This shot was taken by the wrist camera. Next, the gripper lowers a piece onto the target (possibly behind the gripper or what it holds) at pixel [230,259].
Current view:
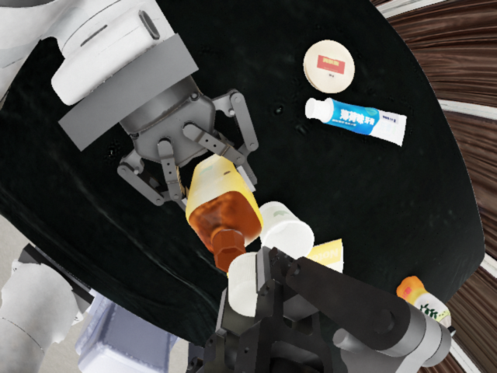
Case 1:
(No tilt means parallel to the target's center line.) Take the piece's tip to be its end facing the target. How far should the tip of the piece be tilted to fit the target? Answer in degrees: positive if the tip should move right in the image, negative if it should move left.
-5°
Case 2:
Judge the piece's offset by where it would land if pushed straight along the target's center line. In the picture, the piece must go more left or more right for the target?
More left
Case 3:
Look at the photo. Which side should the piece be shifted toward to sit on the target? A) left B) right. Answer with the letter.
A
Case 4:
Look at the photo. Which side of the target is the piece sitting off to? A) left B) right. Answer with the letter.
B
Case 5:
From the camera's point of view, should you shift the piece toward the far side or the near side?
The far side
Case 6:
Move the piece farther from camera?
Yes
